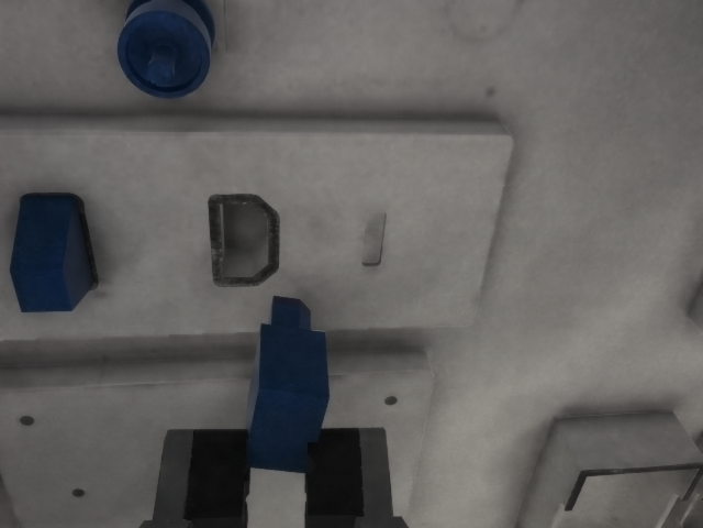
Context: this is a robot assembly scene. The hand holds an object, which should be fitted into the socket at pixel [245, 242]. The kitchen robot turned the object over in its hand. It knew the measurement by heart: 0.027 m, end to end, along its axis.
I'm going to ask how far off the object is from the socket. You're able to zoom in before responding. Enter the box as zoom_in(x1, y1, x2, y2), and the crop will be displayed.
zoom_in(130, 140, 450, 460)
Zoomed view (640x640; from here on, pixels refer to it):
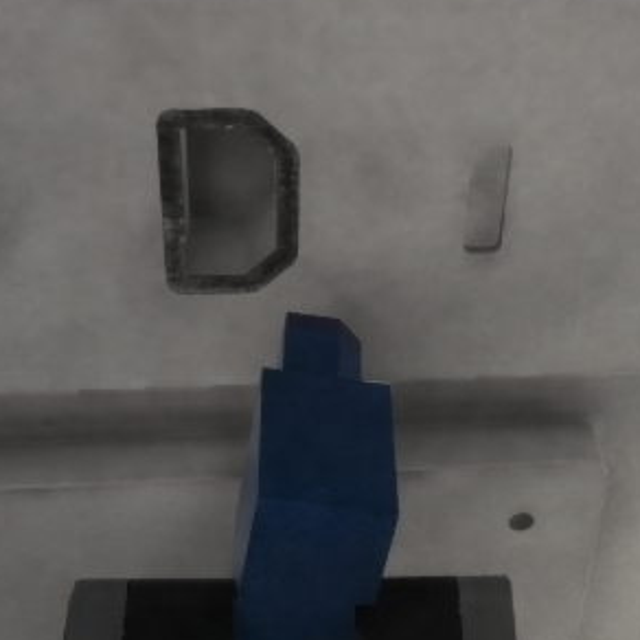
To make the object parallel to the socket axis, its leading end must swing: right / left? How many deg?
4.9° left
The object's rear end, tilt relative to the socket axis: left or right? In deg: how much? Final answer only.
4.9° left
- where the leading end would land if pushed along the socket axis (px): (306, 303)
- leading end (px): (312, 381)
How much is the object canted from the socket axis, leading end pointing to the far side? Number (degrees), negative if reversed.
-0.4
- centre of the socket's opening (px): (230, 206)
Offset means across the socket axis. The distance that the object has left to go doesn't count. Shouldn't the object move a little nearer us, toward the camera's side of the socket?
Yes
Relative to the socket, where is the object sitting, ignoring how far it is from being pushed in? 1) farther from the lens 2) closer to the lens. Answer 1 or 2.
1
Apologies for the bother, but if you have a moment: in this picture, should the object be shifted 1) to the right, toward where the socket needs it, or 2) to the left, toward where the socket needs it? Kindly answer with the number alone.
2
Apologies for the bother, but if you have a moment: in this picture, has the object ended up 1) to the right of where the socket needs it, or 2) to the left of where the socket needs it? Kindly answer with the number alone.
1
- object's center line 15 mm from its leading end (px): (307, 486)
